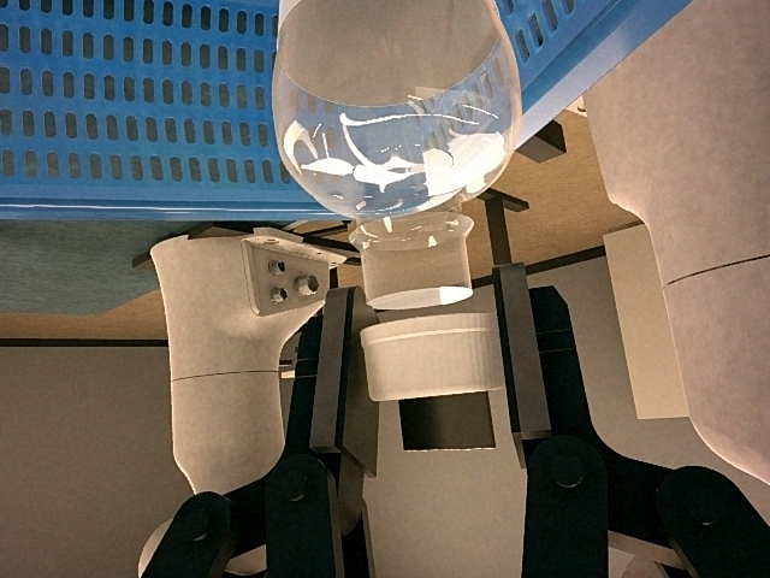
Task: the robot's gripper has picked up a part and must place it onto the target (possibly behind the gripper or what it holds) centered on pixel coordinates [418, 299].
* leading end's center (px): (429,325)
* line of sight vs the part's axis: 83°
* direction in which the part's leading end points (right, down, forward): [-0.10, -0.98, 0.19]
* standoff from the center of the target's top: 7.3 mm
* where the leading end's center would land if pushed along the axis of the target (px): (425,292)
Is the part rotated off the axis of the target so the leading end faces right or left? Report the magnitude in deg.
1° right
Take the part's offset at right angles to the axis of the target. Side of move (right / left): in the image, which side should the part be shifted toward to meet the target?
Left
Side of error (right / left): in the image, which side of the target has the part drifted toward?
Right
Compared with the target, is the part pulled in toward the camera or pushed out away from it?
Pulled in
